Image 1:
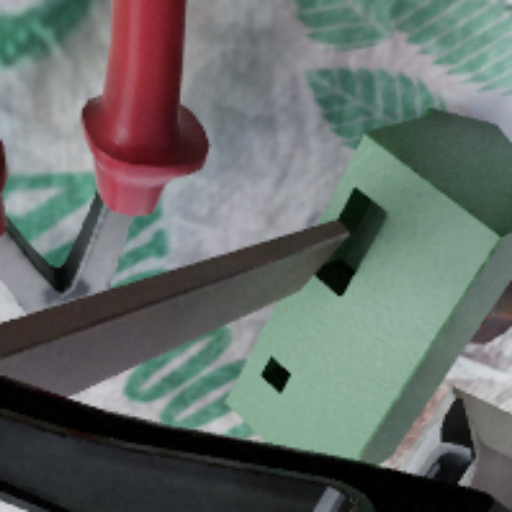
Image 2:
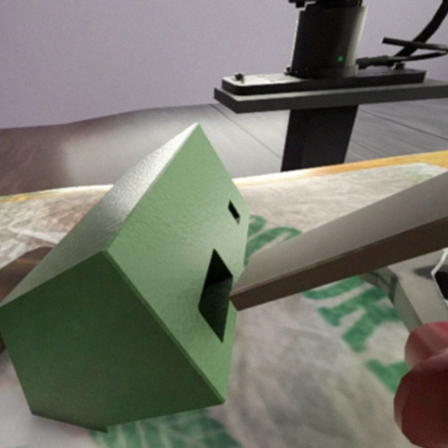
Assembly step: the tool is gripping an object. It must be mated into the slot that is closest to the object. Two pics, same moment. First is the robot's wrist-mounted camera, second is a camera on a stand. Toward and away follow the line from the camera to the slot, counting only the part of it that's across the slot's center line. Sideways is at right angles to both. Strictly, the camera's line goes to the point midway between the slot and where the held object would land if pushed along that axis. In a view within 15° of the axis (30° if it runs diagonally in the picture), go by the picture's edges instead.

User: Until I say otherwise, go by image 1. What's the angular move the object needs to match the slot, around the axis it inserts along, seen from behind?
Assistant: 9 degrees counterclockwise
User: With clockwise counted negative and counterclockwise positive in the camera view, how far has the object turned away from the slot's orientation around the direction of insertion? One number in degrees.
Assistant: -9°
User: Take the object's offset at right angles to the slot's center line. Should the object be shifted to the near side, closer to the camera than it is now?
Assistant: Yes
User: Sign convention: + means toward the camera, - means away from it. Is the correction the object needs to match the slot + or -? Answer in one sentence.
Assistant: The correction is +.
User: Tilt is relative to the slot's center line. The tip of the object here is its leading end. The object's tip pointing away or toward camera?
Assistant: away
